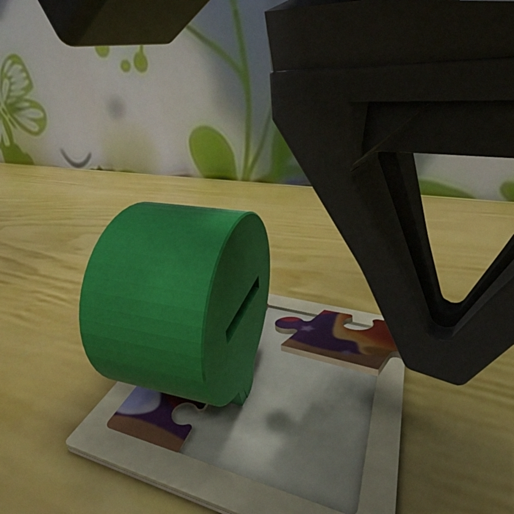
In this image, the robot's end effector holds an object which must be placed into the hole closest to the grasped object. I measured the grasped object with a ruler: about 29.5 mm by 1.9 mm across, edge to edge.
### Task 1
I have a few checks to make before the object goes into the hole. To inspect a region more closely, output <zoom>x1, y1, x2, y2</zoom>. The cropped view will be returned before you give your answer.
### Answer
<zoom>200, 130, 500, 430</zoom>
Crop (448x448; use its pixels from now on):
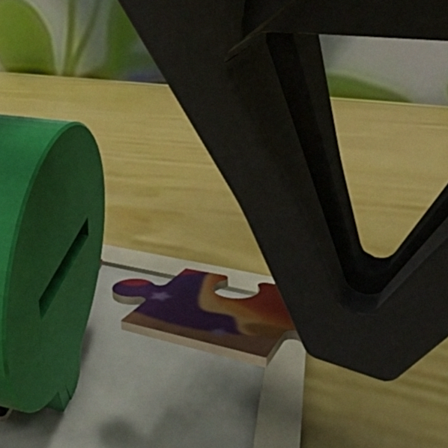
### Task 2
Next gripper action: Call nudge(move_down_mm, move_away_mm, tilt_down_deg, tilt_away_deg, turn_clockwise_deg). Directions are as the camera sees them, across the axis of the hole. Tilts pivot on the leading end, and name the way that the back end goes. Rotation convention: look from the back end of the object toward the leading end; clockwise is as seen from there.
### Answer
nudge(-3.2, -3.2, -2, 19, -13)
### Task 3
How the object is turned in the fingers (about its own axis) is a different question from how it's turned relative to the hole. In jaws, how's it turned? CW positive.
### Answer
+11°
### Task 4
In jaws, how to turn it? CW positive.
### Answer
-11°
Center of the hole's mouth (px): (66, 264)
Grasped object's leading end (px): (115, 287)
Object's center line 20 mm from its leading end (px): (195, 304)
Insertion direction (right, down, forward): [-0.95, -0.12, 0.28]
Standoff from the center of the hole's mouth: 11.6 mm
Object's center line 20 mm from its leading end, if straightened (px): (203, 302)
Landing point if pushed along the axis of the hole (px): (68, 278)
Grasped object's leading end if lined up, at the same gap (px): (114, 272)
